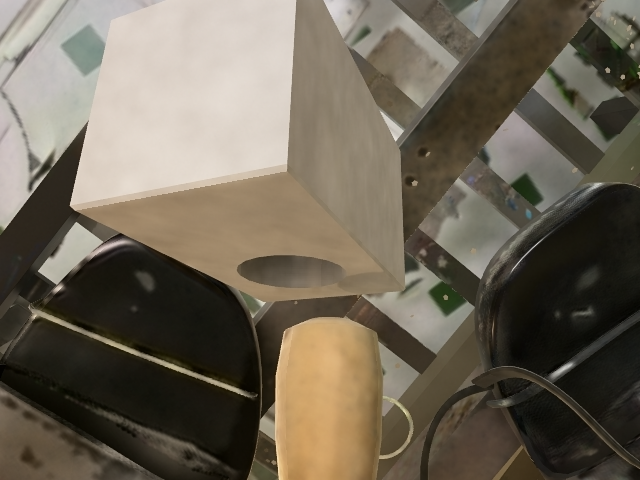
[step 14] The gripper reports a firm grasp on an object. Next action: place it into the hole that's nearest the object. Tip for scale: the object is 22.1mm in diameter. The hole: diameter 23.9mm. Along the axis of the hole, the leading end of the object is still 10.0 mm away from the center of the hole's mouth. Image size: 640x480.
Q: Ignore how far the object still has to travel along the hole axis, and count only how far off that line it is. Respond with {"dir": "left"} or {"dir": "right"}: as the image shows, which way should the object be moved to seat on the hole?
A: {"dir": "left"}

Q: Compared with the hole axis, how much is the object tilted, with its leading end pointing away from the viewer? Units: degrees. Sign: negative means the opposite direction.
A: 0

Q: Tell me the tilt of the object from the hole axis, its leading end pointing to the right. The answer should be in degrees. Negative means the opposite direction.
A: 0

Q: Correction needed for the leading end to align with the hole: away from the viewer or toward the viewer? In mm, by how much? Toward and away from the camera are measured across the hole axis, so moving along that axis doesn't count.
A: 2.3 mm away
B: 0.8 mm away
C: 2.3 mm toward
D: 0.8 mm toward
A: C

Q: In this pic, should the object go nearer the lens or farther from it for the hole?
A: Nearer

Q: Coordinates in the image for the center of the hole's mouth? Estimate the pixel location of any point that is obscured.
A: (291,273)

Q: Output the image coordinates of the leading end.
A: (330,321)

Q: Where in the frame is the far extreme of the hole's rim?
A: (293,288)

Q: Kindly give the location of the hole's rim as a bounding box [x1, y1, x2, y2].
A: [237, 255, 346, 288]

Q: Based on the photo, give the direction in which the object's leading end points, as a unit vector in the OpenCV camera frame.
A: [0.03, -0.93, 0.36]

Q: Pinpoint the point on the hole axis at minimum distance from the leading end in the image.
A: (289,318)

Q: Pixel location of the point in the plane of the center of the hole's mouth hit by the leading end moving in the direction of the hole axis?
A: (331,277)
